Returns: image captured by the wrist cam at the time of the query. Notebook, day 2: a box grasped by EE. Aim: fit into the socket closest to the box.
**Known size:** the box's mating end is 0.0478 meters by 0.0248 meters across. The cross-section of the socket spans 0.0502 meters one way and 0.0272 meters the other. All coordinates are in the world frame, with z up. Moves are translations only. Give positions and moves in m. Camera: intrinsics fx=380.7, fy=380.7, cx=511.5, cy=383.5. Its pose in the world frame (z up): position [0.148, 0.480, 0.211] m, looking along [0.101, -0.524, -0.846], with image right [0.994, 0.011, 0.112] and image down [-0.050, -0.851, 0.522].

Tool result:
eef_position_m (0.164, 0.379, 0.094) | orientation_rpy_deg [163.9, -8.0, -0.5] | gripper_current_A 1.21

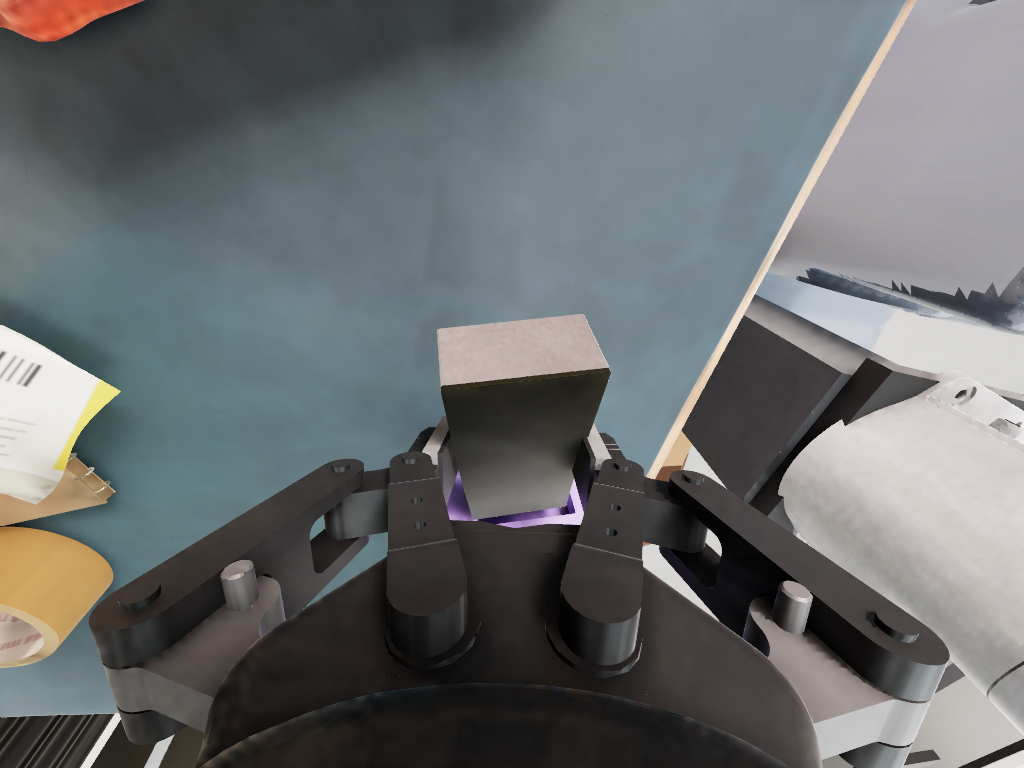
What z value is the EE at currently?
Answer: 0.094 m
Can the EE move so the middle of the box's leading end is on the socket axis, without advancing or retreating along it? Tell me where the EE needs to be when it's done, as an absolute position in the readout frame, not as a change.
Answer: (0.167, 0.378, 0.096)
